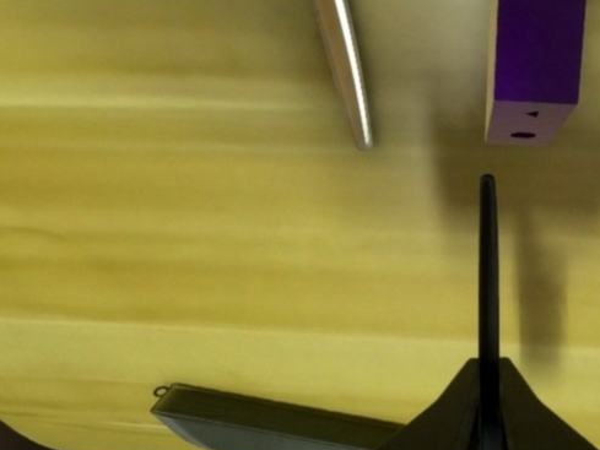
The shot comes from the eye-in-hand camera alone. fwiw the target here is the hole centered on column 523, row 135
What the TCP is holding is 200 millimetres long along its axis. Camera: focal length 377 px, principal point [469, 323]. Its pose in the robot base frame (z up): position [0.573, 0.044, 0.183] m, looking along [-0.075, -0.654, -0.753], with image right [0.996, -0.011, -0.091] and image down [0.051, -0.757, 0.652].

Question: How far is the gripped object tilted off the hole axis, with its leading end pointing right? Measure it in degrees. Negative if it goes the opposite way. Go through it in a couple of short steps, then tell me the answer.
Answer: Leading end at [487, 174]
50 mm back along its center line: [489, 341]
If it were straight, that would be at [480, 340]
The difference has a component of 9.4 px right
At about 3.19 px/mm, that's 9.4 / 3.19 = 2.9 mm
Its back end leans asin(2.9 / 50) = 3° that way, so its leading end points left
=> -3
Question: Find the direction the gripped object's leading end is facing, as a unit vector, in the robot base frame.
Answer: [-0.06, 0.84, -0.54]
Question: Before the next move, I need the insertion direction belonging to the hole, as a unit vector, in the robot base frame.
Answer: [0.00, 0.85, -0.53]
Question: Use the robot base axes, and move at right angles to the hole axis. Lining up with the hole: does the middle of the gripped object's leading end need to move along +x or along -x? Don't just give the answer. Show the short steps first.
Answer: Move right ≈ 9.8 mm, along [1.00, 0.00, 0.00]
Move farther from the camera ≈ 0.7 mm, along [0.00, -0.53, -0.85]
x: 9.8 × 1.0 + 0.7 × 0.0 = 9.8 mm
=> +x
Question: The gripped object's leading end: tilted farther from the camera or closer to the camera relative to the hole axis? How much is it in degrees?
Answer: Farther, 1 degree
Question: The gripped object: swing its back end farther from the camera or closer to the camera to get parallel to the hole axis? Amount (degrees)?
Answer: Farther, 1 degree
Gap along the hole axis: 11.1 mm
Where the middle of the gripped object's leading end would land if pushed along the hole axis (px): [489, 134]
